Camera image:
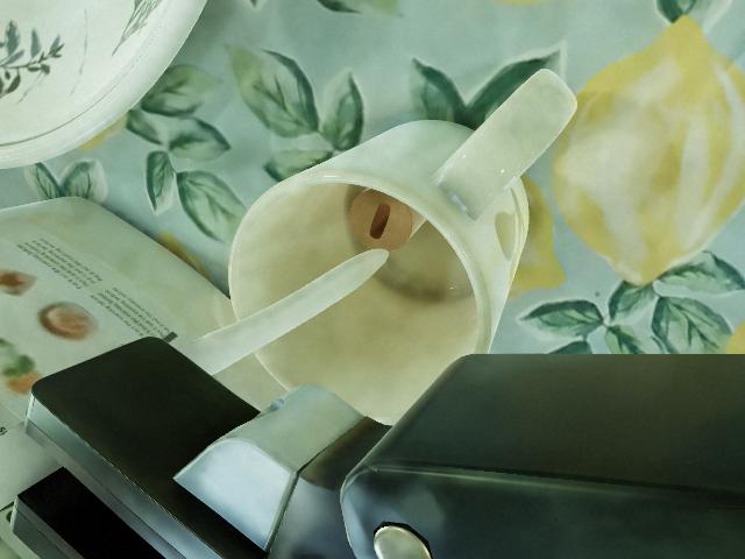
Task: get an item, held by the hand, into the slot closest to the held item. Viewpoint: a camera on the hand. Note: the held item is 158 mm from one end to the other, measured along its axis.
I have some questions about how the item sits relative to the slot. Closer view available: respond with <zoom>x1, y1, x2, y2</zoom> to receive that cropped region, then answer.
<zoom>310, 160, 490, 340</zoom>
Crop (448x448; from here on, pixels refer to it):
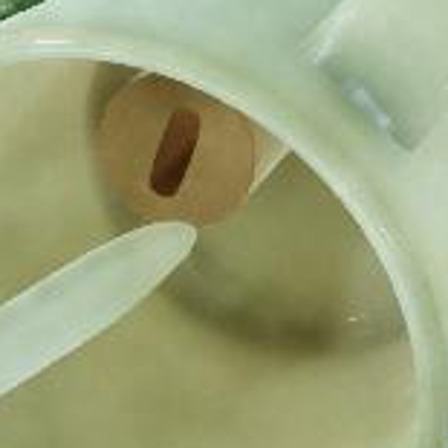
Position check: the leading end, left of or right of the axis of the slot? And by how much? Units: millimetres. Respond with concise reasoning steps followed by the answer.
Leading end at [190, 236], slot at [174, 153]
Gap along the axis ≈ 8.7 mm
Pushed straight in, it lands at [210, 214]
Its miss has a component of 36.8 px right
Scale that way ≈ 6.78 px/mm
Offset = 36.8 / 6.78 = 5.4 mm
Answer: right, 5.4 mm
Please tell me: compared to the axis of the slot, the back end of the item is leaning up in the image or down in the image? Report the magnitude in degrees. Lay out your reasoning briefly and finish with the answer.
Leading end at [190, 236]
30 mm back along its center line: [94, 291]
If it were straight, that would be at [106, 326]
The difference has a component of 32.0 px up in the image
At about 7.69 px/mm, that's 32.0 / 7.69 = 4.2 mm
Its back end leans asin(4.2 / 30) = 8° that way, so its leading end points down in the image
Answer: up, 8°
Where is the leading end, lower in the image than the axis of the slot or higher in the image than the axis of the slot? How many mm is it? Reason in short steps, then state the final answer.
Leading end at [190, 236], slot at [174, 153]
Gap along the axis ≈ 8.7 mm
Pushed straight in, it lands at [210, 214]
Its miss has a component of 56.1 px down in the image
Scale that way ≈ 6.69 px/mm
Offset = 56.1 / 6.69 = 8.4 mm
Answer: lower, 8.4 mm
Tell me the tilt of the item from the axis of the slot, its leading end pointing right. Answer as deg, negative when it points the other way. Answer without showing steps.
3
